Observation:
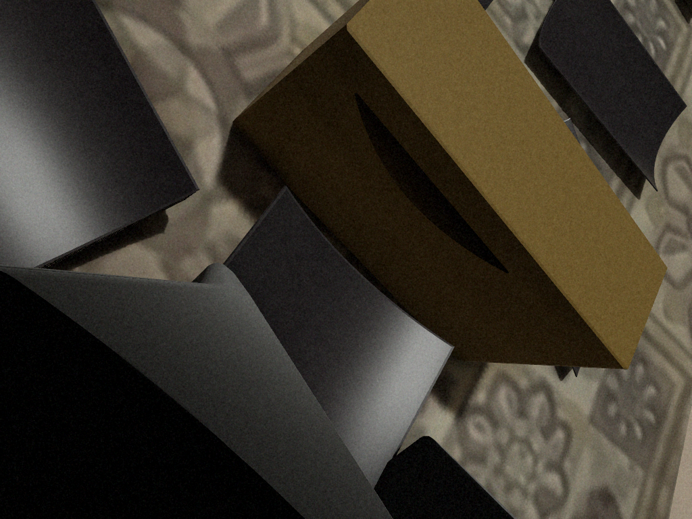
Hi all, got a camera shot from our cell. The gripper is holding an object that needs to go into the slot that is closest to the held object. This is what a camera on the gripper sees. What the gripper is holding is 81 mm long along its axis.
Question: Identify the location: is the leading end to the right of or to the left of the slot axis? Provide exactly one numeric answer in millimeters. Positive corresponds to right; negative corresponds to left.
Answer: 0.0
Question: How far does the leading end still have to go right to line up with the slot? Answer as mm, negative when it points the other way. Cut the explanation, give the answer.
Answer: 0.0
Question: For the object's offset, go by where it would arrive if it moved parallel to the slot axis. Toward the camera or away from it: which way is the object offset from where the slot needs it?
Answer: Toward
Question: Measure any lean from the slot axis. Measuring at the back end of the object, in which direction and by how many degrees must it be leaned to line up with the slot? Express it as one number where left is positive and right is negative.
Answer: +2°
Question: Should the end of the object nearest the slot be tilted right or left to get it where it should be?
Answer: right
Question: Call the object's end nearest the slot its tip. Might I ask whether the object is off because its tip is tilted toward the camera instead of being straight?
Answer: Yes
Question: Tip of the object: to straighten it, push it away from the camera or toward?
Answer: Away
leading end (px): (368, 273)
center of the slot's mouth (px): (423, 194)
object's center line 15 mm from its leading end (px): (327, 335)
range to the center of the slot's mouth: 12.7 cm
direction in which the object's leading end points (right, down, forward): [0.52, -0.76, 0.39]
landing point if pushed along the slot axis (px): (426, 190)
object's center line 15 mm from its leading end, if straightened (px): (326, 333)
